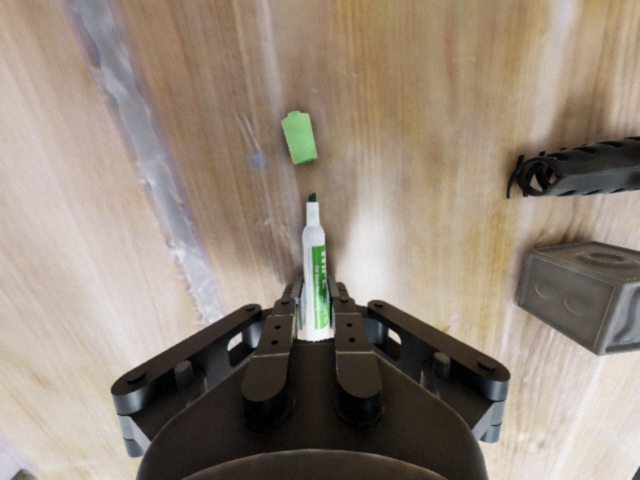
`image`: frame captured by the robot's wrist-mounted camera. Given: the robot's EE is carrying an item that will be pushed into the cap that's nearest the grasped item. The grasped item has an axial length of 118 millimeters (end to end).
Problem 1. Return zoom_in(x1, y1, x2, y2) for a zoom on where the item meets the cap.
zoom_in(260, 140, 370, 250)
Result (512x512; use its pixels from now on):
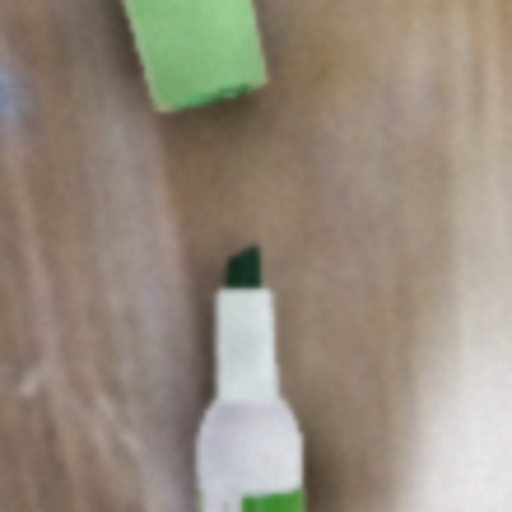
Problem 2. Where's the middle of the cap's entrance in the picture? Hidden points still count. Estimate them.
[211, 95]
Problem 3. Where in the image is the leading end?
[248, 244]
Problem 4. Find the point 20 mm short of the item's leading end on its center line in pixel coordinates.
[252, 379]
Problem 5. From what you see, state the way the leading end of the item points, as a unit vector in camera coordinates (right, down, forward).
[-0.03, -0.98, -0.20]
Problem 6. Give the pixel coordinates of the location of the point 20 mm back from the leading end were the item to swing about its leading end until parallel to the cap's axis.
[280, 373]
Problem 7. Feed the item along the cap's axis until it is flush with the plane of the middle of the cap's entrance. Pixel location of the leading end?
[212, 99]
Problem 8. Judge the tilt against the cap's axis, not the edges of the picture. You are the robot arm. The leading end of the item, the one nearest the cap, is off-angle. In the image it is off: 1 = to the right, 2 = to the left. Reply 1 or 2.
1
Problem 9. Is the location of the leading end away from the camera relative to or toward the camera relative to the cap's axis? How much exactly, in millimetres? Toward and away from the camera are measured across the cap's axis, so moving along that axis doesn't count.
Can't tell exactly from this view: probably between 4 mm toward and 24 mm away. I'd look again from closer, or from another side.
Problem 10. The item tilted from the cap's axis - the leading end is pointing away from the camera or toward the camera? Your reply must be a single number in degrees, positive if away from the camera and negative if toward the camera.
+6
